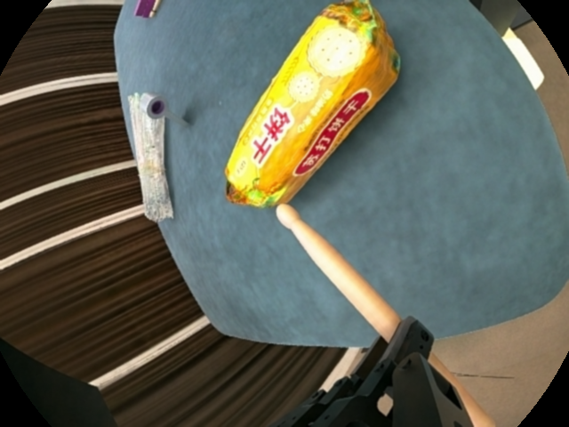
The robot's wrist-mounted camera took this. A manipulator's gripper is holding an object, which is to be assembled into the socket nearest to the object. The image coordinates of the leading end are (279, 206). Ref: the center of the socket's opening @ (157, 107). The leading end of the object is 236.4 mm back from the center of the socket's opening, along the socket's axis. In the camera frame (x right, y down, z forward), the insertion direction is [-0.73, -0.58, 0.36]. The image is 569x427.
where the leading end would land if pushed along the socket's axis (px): (157, 111)
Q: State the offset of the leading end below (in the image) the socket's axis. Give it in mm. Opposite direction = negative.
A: +5.1
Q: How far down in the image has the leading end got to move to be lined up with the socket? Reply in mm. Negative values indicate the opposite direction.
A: -5.1
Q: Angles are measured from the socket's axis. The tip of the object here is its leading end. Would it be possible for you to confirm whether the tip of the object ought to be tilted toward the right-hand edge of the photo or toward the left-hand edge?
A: It ought to be tilted toward the left-hand edge.
